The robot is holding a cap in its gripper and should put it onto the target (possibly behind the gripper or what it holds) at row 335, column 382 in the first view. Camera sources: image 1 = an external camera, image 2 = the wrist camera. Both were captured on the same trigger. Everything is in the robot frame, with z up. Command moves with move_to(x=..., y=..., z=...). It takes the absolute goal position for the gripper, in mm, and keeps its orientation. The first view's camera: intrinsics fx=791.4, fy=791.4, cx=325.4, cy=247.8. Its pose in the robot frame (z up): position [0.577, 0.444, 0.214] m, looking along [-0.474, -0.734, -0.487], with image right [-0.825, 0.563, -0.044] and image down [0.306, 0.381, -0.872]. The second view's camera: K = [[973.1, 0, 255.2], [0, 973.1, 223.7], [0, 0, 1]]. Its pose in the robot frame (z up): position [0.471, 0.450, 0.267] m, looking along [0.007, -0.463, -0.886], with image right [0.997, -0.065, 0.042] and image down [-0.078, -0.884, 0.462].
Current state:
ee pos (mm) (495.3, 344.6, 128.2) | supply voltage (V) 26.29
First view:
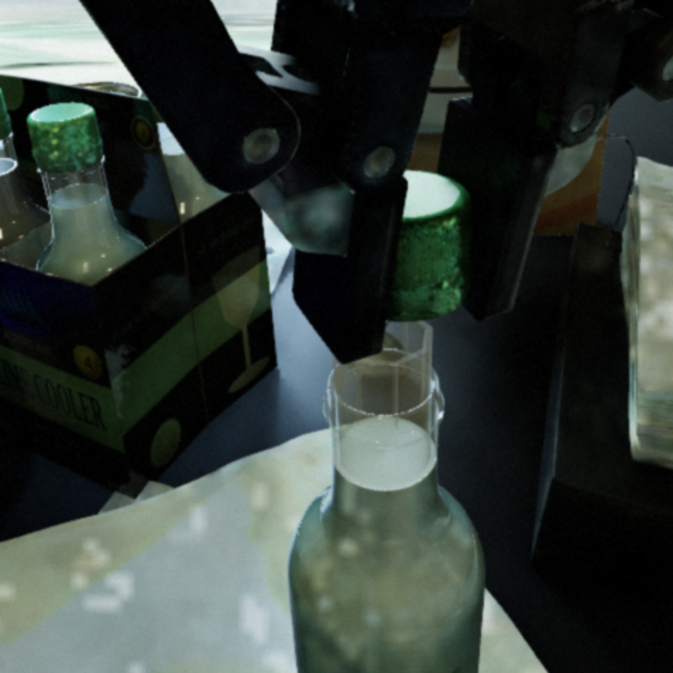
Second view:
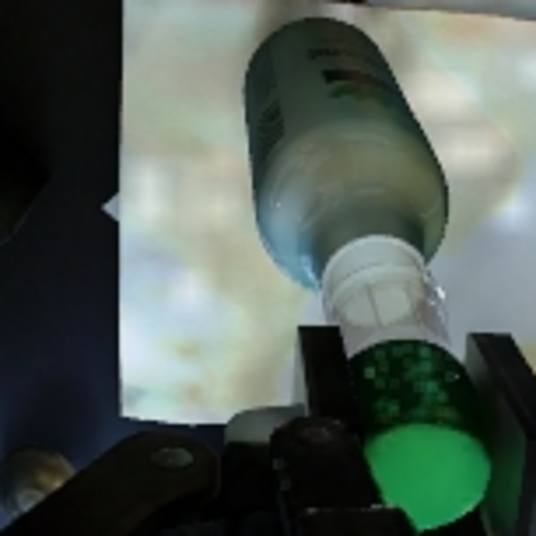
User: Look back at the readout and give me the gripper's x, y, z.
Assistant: (495.3, 344.6, 128.2)

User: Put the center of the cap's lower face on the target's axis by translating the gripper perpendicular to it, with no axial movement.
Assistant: move_to(x=498.0, y=341.3, z=128.2)
